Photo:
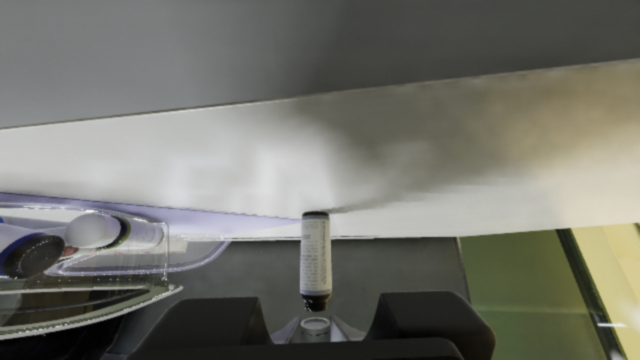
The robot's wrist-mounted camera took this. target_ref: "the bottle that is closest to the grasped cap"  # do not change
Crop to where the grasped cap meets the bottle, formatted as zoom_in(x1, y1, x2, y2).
zoom_in(260, 250, 360, 350)
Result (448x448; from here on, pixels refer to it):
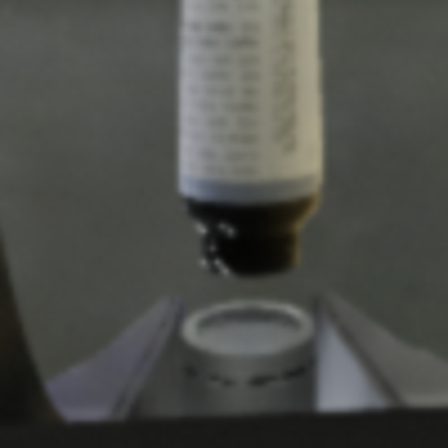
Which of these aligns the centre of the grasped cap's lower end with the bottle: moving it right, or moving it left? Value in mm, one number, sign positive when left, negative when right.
0
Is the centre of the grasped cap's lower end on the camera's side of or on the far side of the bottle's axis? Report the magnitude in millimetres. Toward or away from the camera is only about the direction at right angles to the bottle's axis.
Hard to tell from this view: probably between 8 mm to the camera's side and 3 mm to the far side. I'd look again from closer, or from another side.
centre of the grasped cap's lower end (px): (248, 326)
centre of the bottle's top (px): (250, 260)
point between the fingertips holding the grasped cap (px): (240, 319)
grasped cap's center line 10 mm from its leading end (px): (249, 403)
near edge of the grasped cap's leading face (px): (248, 354)
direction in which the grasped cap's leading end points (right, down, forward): [-0.01, -0.95, 0.31]
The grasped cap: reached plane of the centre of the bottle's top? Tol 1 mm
no
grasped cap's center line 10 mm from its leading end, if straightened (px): (248, 404)
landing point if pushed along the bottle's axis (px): (248, 273)
